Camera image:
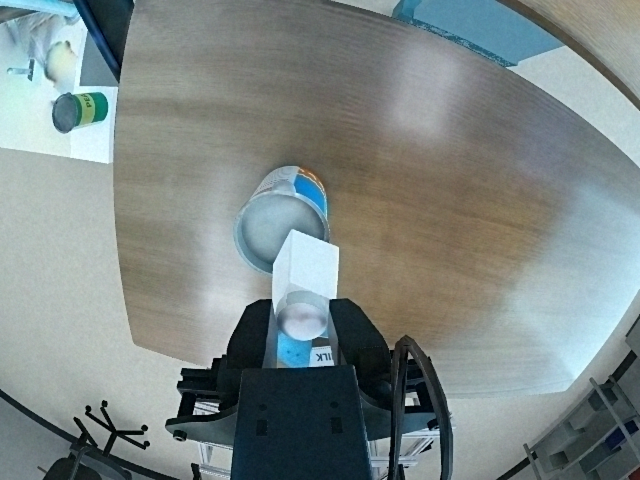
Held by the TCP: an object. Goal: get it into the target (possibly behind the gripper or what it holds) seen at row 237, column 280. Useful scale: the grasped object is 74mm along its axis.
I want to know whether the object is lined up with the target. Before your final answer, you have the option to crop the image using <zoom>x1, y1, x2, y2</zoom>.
<zoom>210, 170, 420, 380</zoom>
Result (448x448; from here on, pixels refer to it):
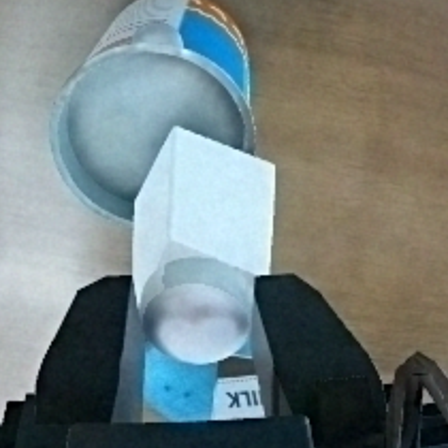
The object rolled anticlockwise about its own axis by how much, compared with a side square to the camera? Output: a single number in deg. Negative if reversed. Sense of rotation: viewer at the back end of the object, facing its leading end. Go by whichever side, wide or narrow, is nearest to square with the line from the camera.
-19.2
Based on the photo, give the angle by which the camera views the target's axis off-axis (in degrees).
26.1 degrees
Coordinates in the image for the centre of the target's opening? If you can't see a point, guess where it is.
(150, 143)
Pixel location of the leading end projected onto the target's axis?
(150, 145)
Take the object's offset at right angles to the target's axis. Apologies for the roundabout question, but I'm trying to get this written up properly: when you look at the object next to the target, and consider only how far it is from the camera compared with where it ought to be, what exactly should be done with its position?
Move it closer to the camera
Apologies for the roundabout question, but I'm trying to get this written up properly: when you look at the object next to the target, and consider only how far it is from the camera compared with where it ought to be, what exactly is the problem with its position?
It's too far from the camera
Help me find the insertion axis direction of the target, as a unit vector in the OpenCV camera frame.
[0.00, -0.43, 0.90]
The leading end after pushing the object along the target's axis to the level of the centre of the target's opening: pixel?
(205, 182)
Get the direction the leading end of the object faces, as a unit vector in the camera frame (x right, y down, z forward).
[0.00, -0.42, 0.91]
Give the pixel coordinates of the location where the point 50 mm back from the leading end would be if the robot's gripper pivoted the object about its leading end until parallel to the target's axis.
(197, 277)
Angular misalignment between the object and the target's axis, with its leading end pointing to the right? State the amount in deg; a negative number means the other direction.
0.1
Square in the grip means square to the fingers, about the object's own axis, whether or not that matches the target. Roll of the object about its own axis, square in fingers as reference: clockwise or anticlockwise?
clockwise
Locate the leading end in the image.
(205, 184)
